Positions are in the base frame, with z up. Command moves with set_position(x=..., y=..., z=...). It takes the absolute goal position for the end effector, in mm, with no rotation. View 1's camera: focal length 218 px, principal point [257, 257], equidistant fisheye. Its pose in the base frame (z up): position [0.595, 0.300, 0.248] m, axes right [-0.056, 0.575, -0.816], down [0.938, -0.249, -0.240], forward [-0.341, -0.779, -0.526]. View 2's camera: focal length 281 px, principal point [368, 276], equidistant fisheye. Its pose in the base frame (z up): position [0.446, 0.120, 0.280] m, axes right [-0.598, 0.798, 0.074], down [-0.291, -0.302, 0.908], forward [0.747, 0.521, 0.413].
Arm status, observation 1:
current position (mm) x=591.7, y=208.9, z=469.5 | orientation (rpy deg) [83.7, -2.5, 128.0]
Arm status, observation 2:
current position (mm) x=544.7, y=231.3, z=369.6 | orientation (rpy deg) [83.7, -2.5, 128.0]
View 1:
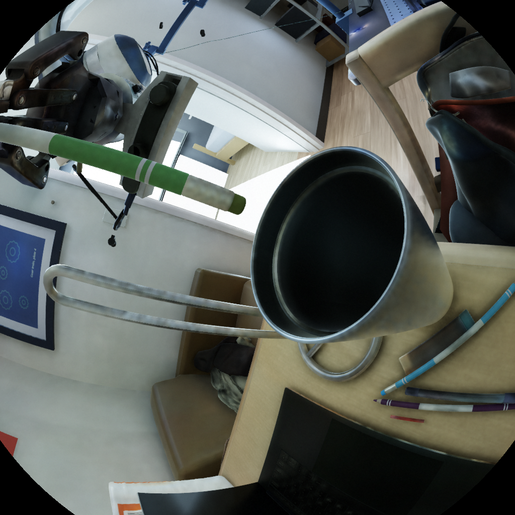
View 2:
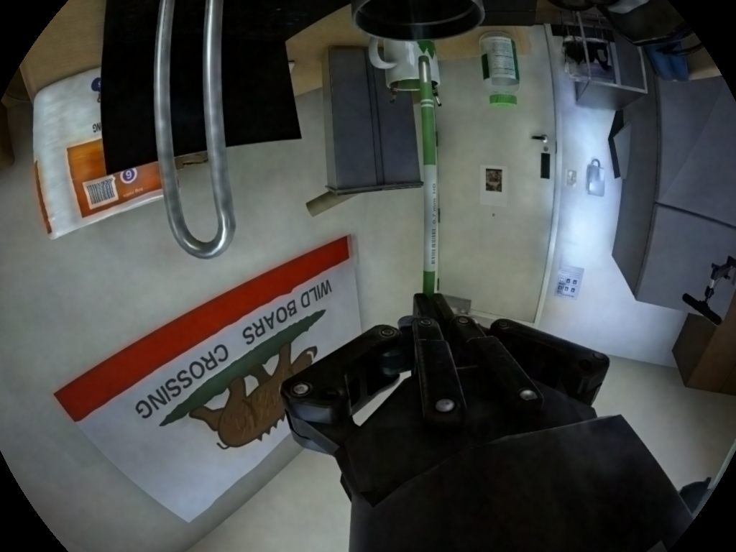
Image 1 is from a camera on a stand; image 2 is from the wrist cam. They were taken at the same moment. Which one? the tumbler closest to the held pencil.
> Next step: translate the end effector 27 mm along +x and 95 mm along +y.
set_position(x=571.7, y=326.3, z=369.6)
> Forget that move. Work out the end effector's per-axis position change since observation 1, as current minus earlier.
x=-47.0, y=22.4, z=-99.9
